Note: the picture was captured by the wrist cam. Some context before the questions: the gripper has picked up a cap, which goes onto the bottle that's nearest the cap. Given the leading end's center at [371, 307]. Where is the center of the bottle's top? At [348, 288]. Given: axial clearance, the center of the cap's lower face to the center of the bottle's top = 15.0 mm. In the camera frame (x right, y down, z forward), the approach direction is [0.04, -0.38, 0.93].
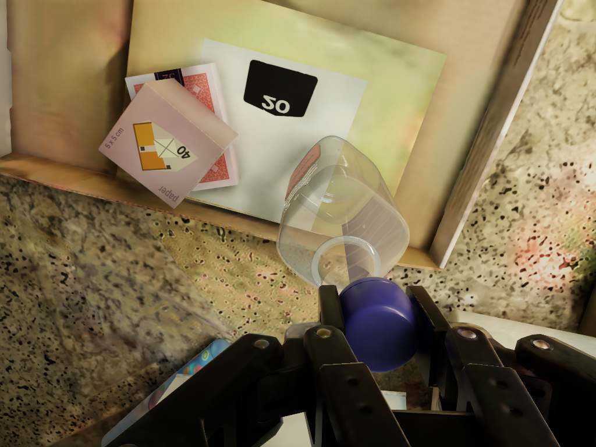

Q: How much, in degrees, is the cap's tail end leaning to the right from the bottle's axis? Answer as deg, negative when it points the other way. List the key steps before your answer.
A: Leading end at [371, 307]
20 mm back along its center line: [379, 338]
If it were straight, that would be at [377, 340]
The difference has a component of 1.7 px to the right
At about 2.86 px/mm, that's 1.7 / 2.86 = 0.6 mm
Its tail end leans asin(0.6 / 20) = 2° that way, so its leading end points to the left
Final answer: 2
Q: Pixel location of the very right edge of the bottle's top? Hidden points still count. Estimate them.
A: [375, 284]
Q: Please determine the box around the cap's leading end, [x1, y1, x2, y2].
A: [334, 275, 407, 338]
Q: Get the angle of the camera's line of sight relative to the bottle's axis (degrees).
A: 31°
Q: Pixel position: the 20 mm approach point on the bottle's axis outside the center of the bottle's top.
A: [352, 315]
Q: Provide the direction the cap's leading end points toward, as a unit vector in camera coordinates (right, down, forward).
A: [0.02, -0.35, 0.94]
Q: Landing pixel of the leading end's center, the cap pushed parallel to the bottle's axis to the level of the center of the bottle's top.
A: [366, 288]
